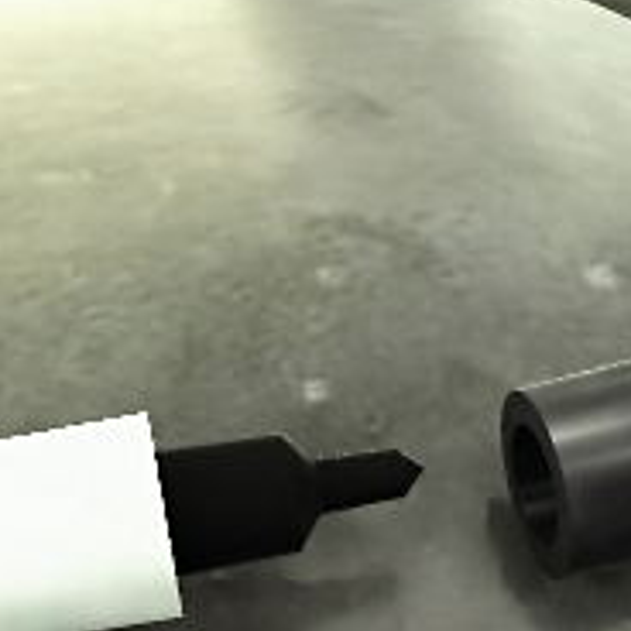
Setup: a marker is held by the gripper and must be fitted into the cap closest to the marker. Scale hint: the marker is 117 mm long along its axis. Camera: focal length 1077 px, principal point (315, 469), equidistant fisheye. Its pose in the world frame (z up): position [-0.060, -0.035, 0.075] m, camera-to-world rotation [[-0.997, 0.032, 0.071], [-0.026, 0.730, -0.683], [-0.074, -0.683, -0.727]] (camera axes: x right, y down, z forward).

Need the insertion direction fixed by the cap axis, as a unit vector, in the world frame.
[-0.97, -0.25, 0.01]

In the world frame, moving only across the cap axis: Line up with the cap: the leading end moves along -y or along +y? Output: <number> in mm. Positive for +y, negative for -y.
2

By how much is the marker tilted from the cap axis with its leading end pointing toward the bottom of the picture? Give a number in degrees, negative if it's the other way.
3

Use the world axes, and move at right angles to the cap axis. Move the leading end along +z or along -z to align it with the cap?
-z

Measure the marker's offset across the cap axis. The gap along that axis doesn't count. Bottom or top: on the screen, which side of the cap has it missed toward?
top

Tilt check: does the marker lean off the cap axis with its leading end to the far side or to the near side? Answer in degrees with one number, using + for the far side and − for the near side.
3

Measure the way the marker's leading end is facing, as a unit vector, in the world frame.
[-0.97, -0.25, -0.06]

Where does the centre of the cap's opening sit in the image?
(534, 485)

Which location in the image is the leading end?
(424, 468)

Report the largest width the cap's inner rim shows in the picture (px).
127

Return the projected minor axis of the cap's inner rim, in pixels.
37

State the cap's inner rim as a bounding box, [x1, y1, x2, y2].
[512, 423, 558, 547]

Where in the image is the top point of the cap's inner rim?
(519, 423)

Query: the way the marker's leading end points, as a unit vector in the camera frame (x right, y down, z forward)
[0.97, -0.17, 0.15]

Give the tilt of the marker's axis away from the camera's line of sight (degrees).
76

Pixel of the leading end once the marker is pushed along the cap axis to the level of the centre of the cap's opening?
(528, 444)
